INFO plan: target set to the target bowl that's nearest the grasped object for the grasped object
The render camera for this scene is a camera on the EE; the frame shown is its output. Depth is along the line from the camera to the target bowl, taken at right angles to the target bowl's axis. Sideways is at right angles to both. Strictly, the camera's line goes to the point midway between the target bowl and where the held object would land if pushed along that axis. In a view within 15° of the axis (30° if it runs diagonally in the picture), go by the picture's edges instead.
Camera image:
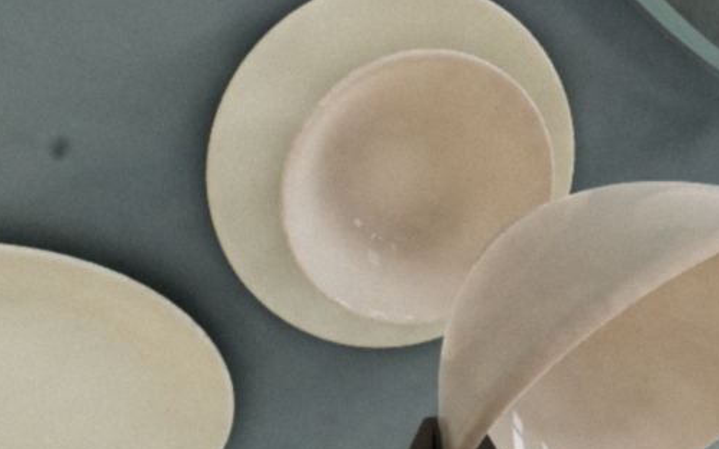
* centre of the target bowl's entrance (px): [430, 205]
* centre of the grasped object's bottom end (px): [536, 266]
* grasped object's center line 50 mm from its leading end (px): [650, 395]
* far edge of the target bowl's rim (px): [508, 274]
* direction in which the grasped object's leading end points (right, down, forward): [-0.35, -0.57, 0.74]
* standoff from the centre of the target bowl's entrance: 4.2 cm
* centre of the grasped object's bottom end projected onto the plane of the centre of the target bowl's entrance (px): [482, 220]
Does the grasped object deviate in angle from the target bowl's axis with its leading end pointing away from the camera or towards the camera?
towards
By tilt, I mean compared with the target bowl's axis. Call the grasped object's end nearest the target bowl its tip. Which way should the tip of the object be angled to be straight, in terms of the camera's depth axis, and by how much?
Away from the camera, 10°
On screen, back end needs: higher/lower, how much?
Higher, 7°
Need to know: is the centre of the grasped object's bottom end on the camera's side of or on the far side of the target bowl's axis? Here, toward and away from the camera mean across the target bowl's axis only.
far side
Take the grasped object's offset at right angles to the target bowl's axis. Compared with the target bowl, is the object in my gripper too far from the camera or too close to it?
It's too far from the camera.
